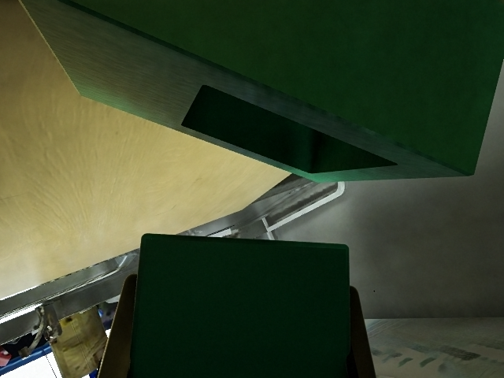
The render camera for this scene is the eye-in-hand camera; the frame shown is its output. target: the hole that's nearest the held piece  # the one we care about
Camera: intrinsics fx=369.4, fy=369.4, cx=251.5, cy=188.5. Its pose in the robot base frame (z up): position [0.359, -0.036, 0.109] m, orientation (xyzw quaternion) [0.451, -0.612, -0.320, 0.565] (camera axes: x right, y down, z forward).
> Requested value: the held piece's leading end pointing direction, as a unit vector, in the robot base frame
[-0.01, -0.45, -0.89]
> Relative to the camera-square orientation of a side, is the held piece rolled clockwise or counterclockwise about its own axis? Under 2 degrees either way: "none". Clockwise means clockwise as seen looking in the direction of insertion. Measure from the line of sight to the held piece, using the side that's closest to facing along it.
Clockwise
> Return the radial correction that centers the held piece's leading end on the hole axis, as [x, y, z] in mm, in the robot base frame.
[5.4, 0.2, 0.5]
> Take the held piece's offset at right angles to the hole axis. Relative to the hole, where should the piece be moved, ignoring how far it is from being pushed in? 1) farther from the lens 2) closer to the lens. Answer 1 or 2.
2
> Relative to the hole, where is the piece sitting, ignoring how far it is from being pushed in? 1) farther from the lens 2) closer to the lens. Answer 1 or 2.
1
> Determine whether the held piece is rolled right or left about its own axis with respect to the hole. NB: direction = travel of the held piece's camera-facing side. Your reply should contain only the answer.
Left
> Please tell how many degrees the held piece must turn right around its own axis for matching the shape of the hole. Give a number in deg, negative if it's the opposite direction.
11
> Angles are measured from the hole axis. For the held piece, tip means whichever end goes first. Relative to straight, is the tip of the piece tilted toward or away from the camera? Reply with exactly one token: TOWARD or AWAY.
AWAY
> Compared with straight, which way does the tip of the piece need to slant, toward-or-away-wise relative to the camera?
Toward the camera
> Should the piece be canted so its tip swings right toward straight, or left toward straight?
Right
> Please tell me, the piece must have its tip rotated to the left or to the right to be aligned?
To the right.
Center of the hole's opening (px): (272, 141)
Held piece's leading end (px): (239, 243)
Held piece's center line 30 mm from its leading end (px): (234, 348)
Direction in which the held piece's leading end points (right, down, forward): [0.05, -0.98, 0.20]
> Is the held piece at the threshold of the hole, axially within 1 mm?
No
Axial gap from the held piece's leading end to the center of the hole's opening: 32.0 mm
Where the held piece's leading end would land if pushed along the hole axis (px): (270, 145)
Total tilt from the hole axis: 16 degrees
